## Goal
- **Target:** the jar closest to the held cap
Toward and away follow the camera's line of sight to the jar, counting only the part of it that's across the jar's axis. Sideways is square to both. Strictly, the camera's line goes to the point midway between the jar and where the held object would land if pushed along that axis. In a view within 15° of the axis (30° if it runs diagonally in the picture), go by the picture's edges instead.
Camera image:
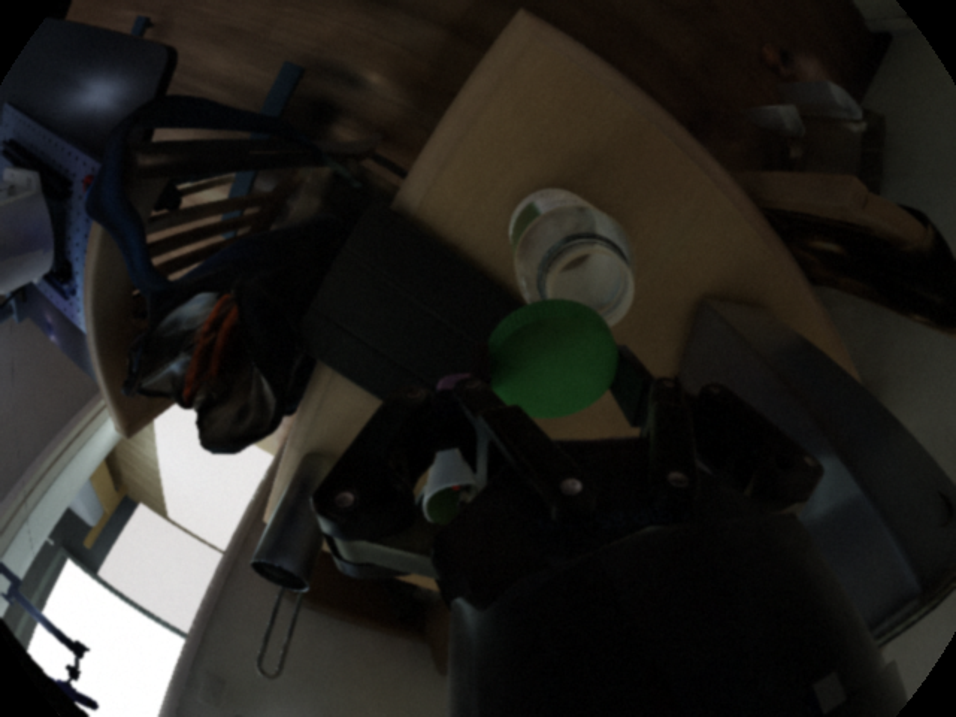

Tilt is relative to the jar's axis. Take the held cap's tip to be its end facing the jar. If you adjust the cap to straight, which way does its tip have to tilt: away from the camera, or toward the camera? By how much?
Away from the camera, 6 degrees
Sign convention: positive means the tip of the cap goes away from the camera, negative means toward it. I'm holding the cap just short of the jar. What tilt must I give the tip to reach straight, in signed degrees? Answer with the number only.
6
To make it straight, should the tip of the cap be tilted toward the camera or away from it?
The tip should be tilted 6° away from the camera.
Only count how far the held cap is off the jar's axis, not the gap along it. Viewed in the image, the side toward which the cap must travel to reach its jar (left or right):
Right
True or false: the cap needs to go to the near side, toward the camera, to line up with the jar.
True
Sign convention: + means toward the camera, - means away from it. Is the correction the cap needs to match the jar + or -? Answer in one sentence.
The correction is +.
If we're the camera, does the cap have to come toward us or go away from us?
toward us
